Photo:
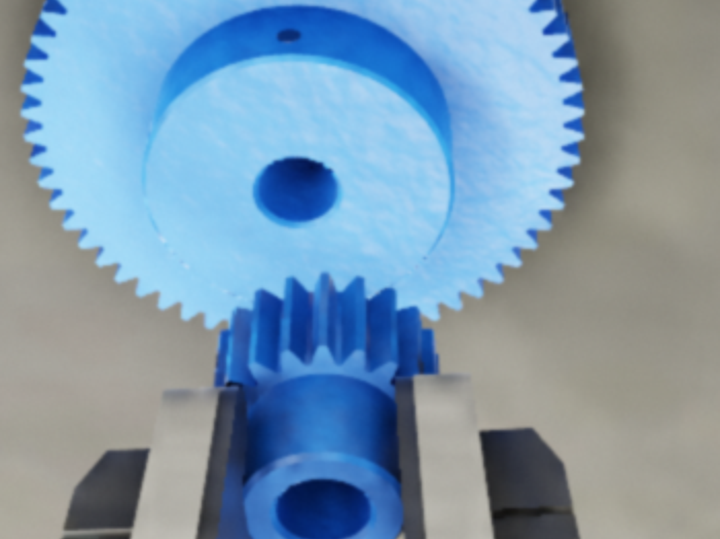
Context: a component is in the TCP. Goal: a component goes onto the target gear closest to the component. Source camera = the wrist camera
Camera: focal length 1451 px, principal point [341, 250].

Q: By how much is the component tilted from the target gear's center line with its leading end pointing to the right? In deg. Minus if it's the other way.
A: -1
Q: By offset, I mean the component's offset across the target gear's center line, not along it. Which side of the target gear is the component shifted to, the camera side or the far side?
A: The far side, 7.4 mm.
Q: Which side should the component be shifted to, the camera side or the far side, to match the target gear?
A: The camera side, 7.4 mm.
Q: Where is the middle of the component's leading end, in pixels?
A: [327, 357]
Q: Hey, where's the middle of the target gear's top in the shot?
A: [297, 193]
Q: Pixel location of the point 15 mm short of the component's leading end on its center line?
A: [324, 471]
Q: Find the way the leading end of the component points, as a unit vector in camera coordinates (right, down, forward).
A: [0.01, -0.63, 0.78]
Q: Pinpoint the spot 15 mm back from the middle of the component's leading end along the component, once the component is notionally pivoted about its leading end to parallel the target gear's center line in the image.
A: [322, 470]
